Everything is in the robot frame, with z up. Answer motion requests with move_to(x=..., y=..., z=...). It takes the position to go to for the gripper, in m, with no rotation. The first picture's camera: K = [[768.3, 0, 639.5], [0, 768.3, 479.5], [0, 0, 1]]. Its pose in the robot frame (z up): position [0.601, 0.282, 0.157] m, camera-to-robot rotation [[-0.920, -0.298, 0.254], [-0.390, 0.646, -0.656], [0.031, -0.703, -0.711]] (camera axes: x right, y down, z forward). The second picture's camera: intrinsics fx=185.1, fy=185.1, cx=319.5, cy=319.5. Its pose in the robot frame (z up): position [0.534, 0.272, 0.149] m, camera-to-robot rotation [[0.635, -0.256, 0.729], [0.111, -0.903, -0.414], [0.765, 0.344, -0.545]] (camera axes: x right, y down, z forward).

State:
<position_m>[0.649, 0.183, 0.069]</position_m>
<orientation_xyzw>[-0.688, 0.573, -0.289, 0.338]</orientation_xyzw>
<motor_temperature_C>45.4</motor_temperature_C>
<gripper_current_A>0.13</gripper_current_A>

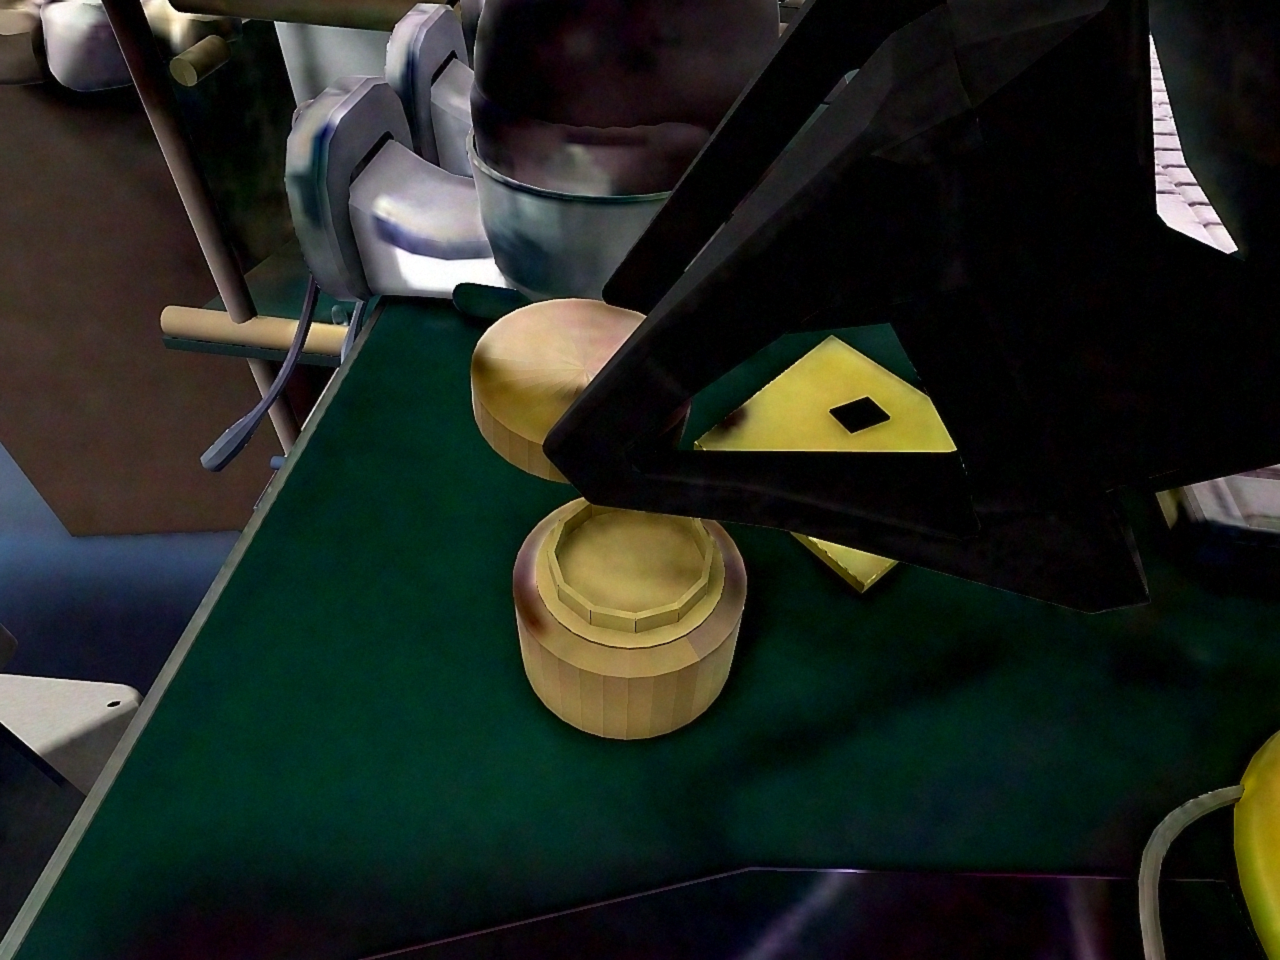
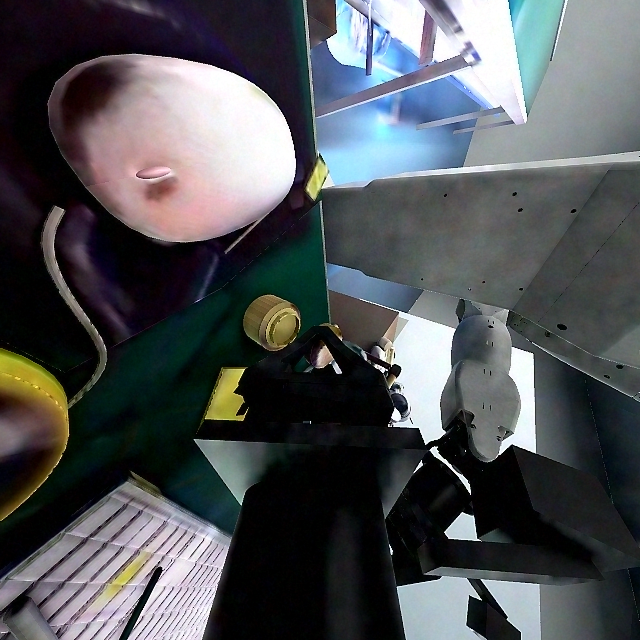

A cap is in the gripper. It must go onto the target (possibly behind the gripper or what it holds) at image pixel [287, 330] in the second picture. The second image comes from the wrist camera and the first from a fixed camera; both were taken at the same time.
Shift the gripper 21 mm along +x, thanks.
move_to(x=0.670, y=0.183, z=0.069)
